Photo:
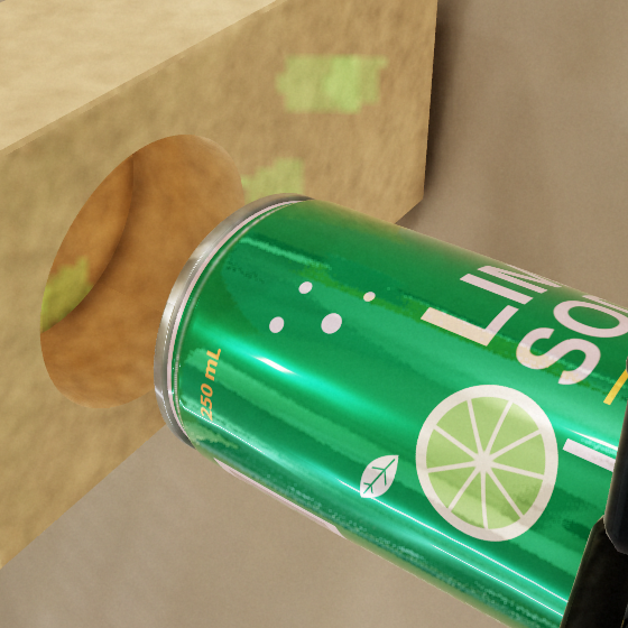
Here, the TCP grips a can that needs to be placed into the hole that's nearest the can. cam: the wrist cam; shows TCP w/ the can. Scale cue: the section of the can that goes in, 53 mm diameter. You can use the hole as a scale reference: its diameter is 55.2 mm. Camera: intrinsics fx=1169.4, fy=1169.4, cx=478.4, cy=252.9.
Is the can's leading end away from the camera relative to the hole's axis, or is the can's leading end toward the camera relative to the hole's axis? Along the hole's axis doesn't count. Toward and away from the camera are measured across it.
away
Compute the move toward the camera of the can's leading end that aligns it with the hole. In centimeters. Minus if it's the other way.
0.52
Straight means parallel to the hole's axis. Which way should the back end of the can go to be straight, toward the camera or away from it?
Away from the camera, by 9°.
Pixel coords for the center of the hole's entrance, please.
[152, 273]
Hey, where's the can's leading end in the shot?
[256, 322]
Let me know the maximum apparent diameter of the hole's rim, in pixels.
296 px
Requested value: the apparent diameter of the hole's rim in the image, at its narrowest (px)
170 px
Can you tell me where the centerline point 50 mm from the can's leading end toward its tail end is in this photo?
[477, 423]
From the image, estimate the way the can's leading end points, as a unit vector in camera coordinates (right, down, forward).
[-0.82, -0.31, 0.48]
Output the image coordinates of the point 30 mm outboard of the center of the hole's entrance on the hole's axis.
[282, 333]
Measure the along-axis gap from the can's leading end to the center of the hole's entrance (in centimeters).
2.15 cm
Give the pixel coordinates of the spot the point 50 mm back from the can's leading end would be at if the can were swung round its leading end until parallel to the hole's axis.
[491, 431]
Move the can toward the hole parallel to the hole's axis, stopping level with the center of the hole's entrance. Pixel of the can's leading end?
[166, 280]
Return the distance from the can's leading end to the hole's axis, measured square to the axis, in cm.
0.52 cm
